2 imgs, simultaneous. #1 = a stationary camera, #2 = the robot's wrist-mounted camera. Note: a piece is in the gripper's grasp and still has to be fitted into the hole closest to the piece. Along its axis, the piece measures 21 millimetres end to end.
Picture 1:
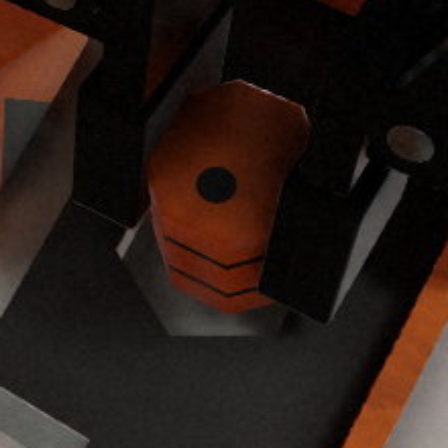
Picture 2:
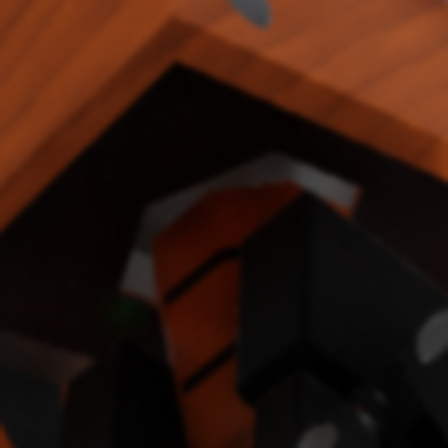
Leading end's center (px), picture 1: [235, 240]
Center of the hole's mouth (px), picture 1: [217, 247]
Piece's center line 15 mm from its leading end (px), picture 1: [233, 183]
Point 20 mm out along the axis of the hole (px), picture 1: [215, 196]
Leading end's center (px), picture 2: [248, 244]
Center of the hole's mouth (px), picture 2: [240, 243]
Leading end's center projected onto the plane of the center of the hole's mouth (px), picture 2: [242, 228]
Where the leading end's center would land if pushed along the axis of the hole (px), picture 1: [235, 244]
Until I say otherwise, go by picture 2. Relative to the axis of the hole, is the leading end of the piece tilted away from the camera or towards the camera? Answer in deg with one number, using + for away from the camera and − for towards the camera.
+3
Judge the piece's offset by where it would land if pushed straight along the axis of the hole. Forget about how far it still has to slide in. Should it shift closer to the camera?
No
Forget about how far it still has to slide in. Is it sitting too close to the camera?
Yes
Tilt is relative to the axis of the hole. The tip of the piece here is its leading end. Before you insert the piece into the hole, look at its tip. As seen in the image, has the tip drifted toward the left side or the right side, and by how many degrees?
The right side, 6 degrees
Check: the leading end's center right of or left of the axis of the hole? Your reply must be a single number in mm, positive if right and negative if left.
+0.5
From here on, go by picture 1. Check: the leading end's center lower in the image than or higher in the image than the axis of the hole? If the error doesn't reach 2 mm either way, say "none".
none
